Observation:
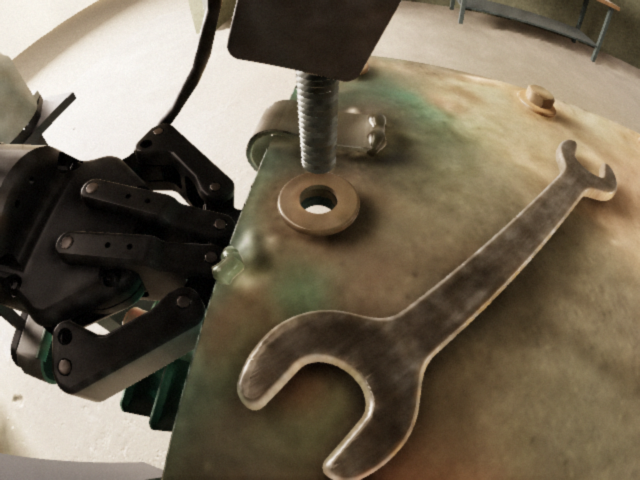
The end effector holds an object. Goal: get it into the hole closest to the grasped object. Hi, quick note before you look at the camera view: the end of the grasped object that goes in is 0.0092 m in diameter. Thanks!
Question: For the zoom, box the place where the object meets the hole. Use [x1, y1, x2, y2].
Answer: [190, 50, 410, 270]
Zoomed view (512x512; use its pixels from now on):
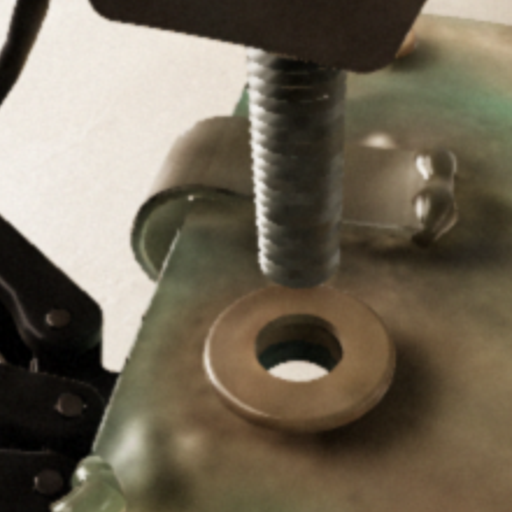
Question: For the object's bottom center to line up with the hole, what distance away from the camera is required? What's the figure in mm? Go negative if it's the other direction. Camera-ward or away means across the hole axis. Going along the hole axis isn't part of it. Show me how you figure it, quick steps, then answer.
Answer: Bottom at (299, 263), hole at (299, 346)
Gap along the axis ≈ 11.4 mm
Pushed straight in, it lands at (299, 330)
Its miss has a component of 15.6 px away from the camera
Scale that way ≈ 5.92 px/mm
Offset = 15.6 / 5.92 = 2.6 mm
=> -2.6
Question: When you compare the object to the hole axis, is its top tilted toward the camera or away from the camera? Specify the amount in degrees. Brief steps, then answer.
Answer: Bottom at (299, 263)
20 mm back along its center line: (297, 124)
If it were straight, that would be at (299, 113)
The difference has a component of 10.1 px toward the camera
At about 5.24 px/mm, that's 10.1 / 5.24 = 1.9 mm
Its top leans asin(1.9 / 20) = 5° that way, so its bottom points away from the camera
=> Toward, 5 degrees
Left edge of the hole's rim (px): (253, 346)
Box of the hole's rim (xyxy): [254, 314, 343, 380]
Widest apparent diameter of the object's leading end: 78 px
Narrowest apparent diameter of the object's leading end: 57 px
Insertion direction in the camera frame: [0.00, 0.57, 0.82]
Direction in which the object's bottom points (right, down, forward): [0.01, 0.48, 0.87]
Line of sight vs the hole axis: 42 degrees
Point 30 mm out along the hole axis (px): (299, 140)
